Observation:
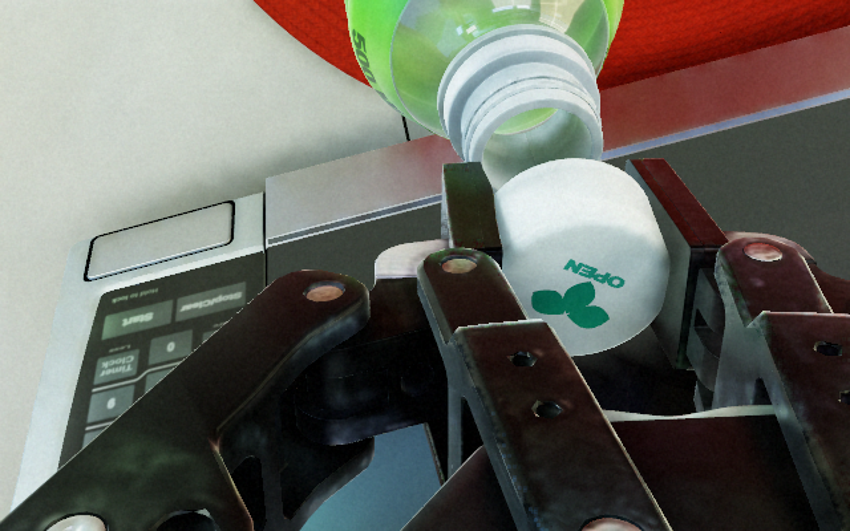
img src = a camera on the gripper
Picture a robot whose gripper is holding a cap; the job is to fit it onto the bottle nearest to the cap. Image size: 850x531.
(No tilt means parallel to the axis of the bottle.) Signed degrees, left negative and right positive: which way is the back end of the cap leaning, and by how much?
-3°

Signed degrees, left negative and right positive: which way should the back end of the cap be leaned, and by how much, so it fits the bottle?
+3°

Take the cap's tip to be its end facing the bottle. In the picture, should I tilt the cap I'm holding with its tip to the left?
Yes

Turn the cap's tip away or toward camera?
toward
